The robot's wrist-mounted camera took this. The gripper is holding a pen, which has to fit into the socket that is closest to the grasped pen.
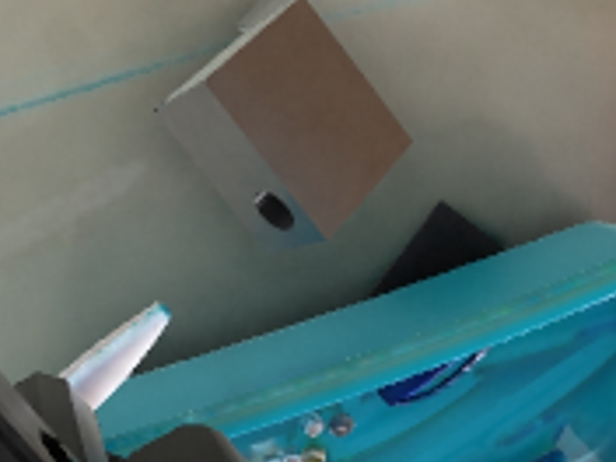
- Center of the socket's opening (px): (274, 211)
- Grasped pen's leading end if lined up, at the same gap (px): (175, 310)
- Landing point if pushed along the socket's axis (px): (262, 211)
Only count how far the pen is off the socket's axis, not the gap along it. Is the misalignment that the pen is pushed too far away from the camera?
Yes
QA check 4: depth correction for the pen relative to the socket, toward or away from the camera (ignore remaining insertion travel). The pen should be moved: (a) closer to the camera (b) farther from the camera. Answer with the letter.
a
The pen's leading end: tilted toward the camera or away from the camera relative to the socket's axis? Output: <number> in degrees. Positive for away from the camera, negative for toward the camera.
-2
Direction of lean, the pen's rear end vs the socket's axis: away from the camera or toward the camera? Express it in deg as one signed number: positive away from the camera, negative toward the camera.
+2
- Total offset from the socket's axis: 3.6 mm
